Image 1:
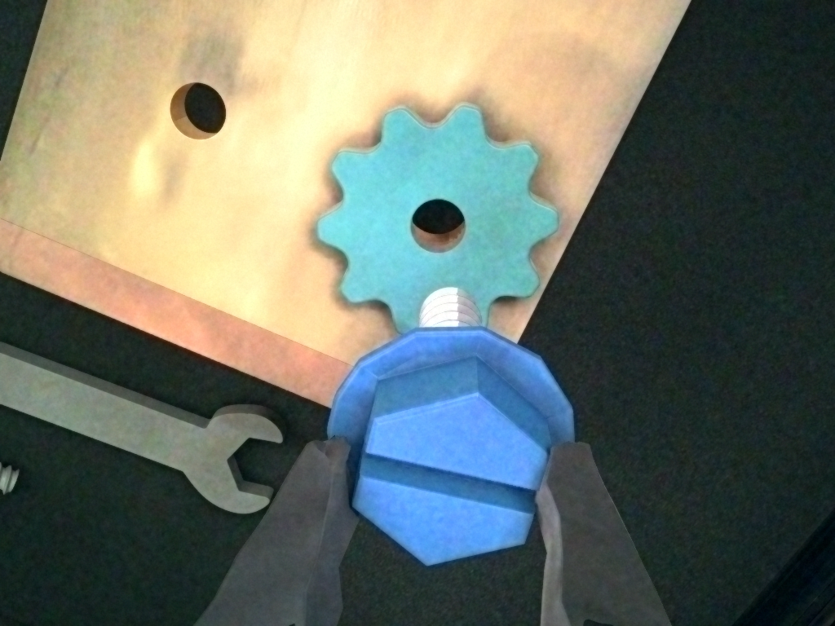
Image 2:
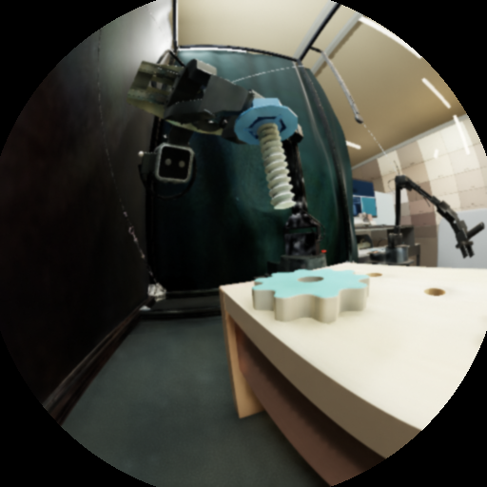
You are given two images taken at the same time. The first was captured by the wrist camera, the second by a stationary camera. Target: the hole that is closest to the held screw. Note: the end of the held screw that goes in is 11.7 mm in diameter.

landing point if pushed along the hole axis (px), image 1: (448, 266)

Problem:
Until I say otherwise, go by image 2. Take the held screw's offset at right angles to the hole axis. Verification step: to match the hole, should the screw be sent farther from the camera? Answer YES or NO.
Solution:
NO
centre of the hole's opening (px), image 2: (310, 278)
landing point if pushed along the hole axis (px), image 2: (290, 278)
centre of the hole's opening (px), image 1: (438, 226)
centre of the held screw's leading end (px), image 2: (285, 207)

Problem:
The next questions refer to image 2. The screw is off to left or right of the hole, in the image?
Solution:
Left

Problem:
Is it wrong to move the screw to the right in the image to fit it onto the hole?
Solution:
No
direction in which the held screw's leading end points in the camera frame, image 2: [0.13, 0.99, -0.05]
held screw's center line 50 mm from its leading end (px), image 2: (266, 122)
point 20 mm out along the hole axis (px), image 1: (437, 248)

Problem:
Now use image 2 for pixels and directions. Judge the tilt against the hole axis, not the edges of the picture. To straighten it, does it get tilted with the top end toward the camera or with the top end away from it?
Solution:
Top toward
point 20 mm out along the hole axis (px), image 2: (308, 233)
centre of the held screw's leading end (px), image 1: (448, 311)
